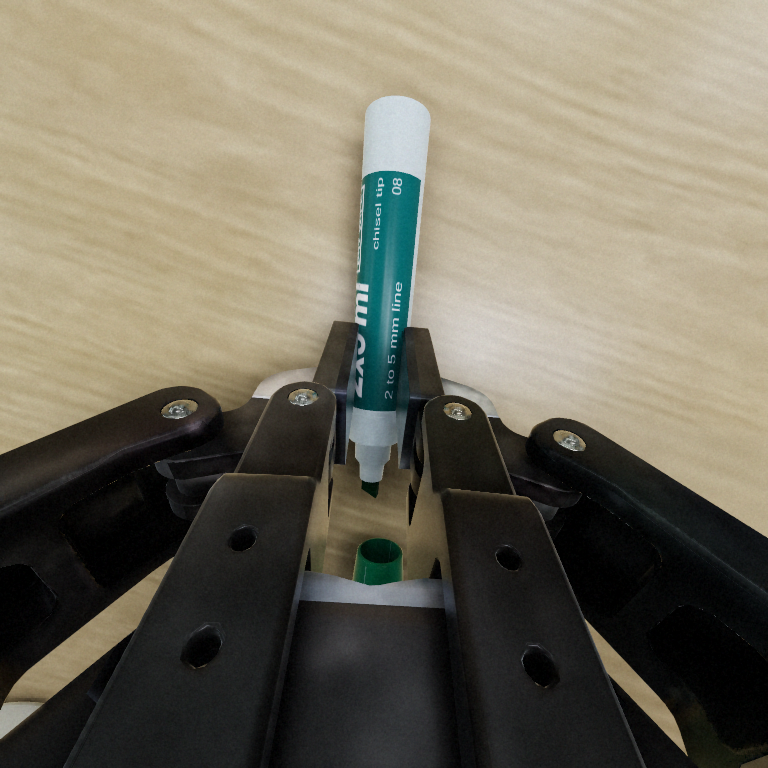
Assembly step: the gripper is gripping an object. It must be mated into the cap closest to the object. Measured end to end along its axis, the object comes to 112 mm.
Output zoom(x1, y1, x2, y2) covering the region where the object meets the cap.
zoom(270, 390, 470, 590)
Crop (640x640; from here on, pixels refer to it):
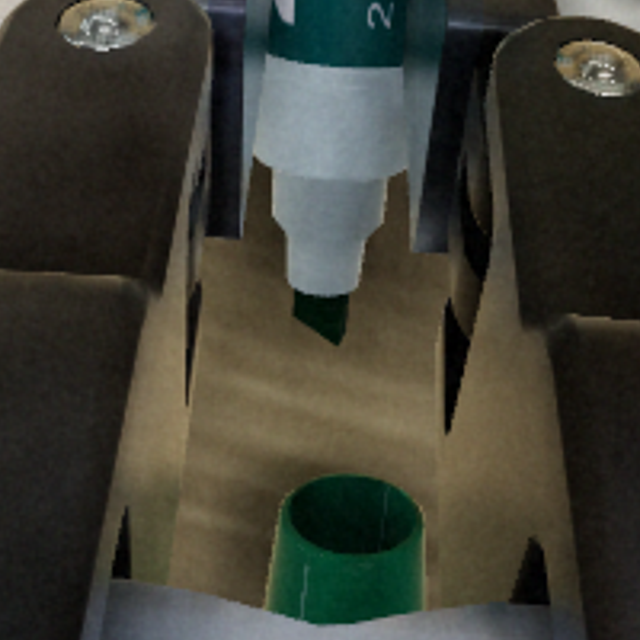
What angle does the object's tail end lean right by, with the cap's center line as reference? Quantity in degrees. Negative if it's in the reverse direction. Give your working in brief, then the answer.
Leading end at (328, 337)
30 mm back along its center line: (350, 50)
If it were straight, that would be at (348, 49)
The difference has a component of 2.3 px right
At about 10.16 px/mm, that's 2.3 / 10.16 = 0.2 mm
Its tail end leans asin(0.2 / 30) = 0° that way
Answer: 0
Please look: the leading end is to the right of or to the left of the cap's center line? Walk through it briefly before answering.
Leading end at (328, 337), cap at (352, 513)
Gap along the axis ≈ 20.7 mm
Pushed straight in, it lands at (315, 524)
Its miss has a component of 36.2 px left
Scale that way ≈ 9.46 px/mm
Offset = 36.2 / 9.46 = 3.8 mm
Answer: left
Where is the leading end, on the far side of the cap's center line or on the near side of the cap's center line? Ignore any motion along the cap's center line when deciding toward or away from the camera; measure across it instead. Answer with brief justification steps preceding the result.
Leading end at (328, 337), cap at (352, 513)
Gap along the axis ≈ 20.7 mm
Pushed straight in, it lands at (315, 524)
Its miss has a component of 14.3 px to the near side
Scale that way ≈ 5.86 px/mm
Offset = 14.3 / 5.86 = 2.4 mm
Answer: near side
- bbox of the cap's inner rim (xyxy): [289, 476, 415, 554]
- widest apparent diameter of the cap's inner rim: 127 px
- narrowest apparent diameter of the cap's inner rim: 78 px
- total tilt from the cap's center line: 1 deg
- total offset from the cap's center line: 4.5 mm
